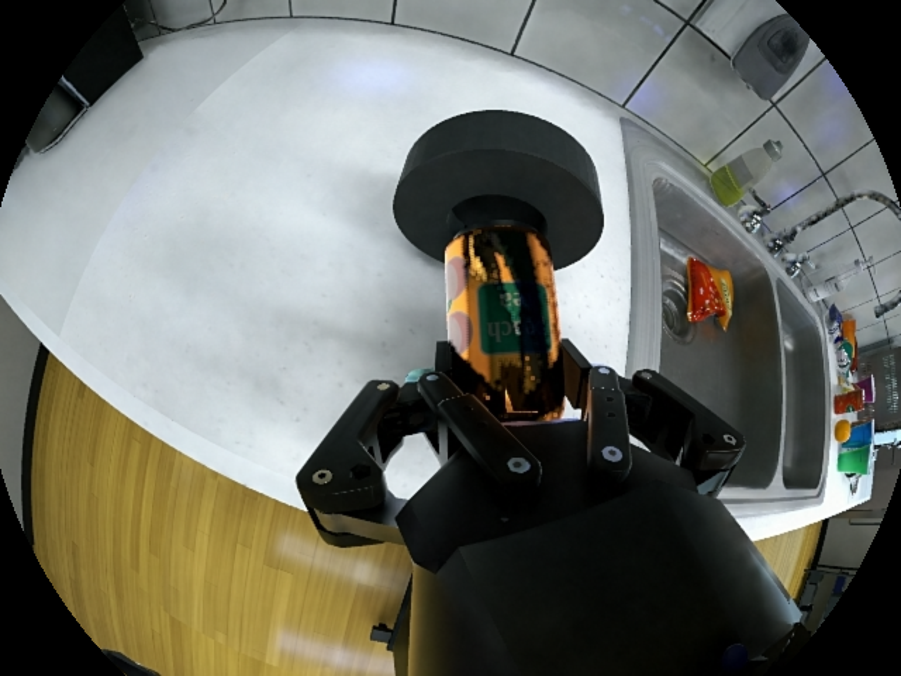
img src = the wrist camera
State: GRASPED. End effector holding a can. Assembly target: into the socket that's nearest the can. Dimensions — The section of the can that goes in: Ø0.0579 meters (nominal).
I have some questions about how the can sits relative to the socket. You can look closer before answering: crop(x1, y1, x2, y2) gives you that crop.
crop(220, 130, 640, 550)
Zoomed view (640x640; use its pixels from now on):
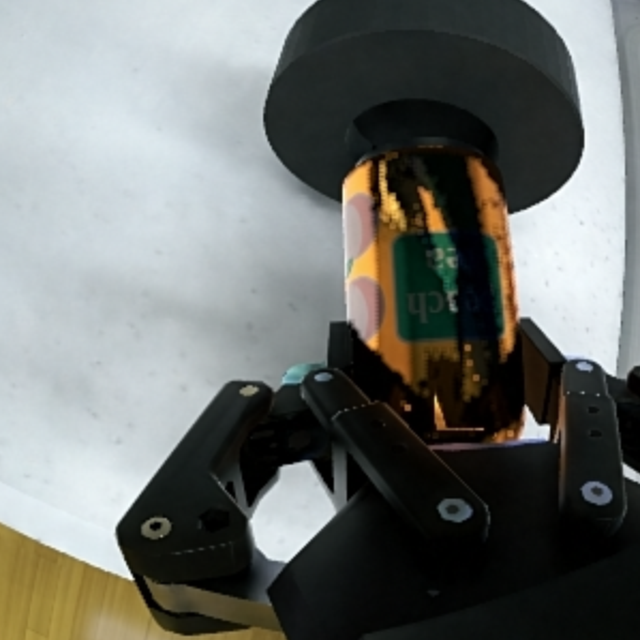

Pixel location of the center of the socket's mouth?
(422, 149)

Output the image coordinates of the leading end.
(421, 168)

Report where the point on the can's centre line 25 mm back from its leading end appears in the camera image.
(426, 232)

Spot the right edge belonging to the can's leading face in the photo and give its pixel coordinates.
(486, 166)

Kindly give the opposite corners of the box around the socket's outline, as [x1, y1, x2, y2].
[345, 99, 499, 189]

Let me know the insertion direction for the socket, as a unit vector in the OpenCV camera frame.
[0.14, -0.95, 0.27]

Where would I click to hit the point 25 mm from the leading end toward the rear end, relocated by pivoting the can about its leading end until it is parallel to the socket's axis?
(415, 228)

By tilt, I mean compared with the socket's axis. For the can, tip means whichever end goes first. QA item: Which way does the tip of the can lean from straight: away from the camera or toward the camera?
The tip leans 8° toward the camera.

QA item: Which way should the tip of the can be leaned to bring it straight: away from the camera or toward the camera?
The tip should be leaned 8° away from the camera.

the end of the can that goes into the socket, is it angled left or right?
left
